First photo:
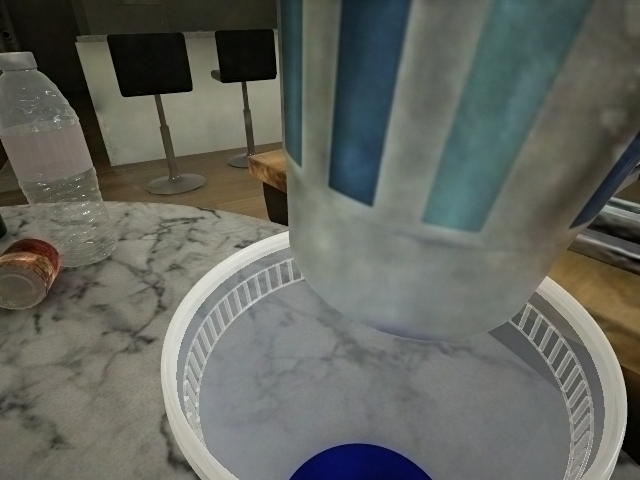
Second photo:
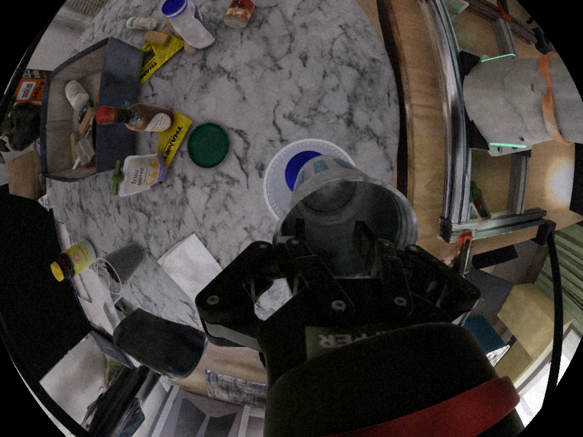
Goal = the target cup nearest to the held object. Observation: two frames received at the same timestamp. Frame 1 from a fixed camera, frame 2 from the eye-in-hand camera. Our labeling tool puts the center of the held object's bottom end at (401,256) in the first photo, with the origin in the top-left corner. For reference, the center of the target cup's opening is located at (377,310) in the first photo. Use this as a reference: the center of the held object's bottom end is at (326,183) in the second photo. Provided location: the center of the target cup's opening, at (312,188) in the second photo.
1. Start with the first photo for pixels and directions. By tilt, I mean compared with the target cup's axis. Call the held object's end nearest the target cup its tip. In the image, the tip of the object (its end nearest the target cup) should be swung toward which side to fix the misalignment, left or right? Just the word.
right

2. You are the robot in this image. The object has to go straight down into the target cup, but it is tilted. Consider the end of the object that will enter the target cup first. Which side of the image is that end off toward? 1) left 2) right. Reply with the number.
1

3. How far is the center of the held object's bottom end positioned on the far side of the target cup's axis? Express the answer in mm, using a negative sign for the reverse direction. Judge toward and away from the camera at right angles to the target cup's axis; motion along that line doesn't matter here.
16

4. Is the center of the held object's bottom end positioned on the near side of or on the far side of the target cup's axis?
Far side

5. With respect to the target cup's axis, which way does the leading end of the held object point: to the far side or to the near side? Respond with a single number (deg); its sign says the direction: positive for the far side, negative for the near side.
7
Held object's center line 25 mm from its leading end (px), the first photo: (422,184)
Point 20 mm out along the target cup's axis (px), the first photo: (380,249)
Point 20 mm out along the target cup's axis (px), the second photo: (313,191)
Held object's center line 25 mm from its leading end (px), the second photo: (329,191)
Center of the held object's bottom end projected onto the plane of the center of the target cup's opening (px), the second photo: (325,182)
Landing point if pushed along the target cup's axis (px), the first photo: (398,280)
